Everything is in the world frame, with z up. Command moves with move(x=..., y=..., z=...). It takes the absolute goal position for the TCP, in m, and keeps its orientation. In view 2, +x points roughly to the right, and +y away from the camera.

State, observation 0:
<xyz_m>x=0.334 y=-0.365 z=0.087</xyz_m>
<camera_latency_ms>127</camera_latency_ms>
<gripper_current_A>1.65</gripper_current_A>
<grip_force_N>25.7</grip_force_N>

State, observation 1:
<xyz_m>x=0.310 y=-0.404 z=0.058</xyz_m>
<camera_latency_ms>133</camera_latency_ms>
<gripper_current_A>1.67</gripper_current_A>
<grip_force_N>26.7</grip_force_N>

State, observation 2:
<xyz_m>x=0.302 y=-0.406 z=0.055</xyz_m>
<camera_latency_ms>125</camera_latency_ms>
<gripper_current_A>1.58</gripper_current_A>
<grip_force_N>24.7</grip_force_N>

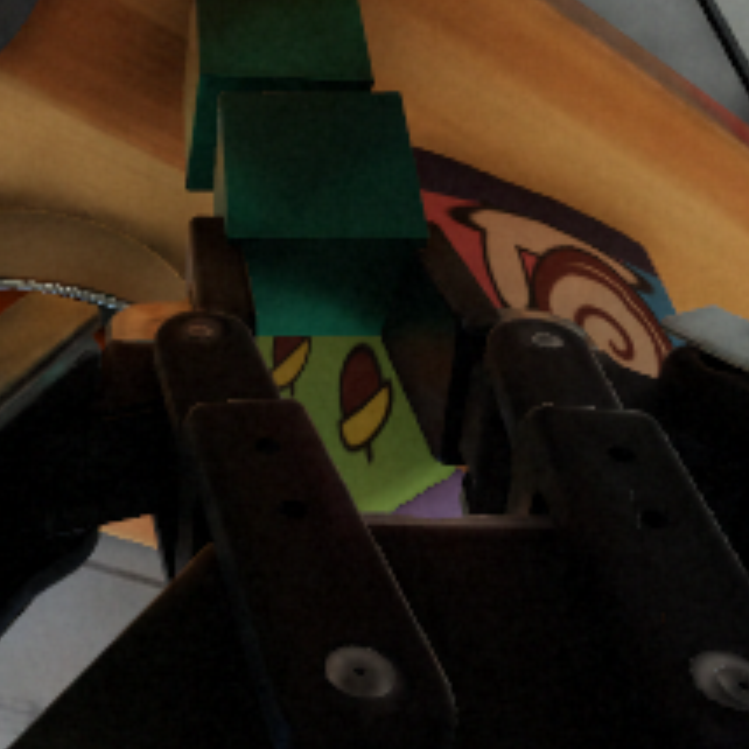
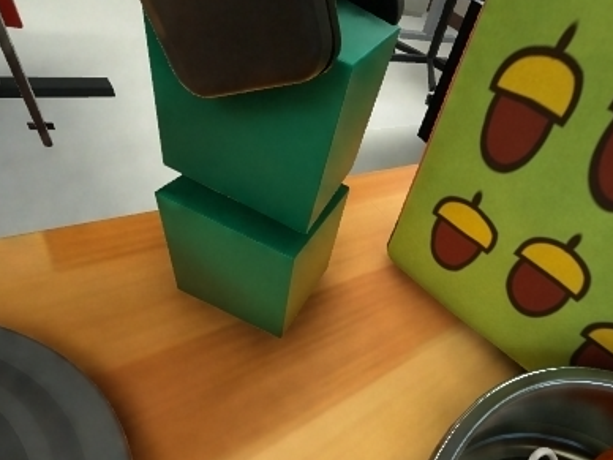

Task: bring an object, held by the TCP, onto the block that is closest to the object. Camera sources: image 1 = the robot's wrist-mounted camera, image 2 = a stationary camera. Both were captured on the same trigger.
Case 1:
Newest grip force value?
24.7 N
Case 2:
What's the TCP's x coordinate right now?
0.302 m
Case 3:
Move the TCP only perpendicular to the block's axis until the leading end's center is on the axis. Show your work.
Now at x=0.302 y=-0.406 z=0.055
Move by x=-0.001 y=-0.004 z=0.000
x: 0.302 - 0.001 = 0.301
y: -0.406 - 0.004 = -0.410
z: 0.055 + 0.000 = 0.055
Answer: move(x=0.301, y=-0.410, z=0.055)
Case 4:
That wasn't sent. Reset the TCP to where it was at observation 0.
move(x=0.334, y=-0.365, z=0.087)
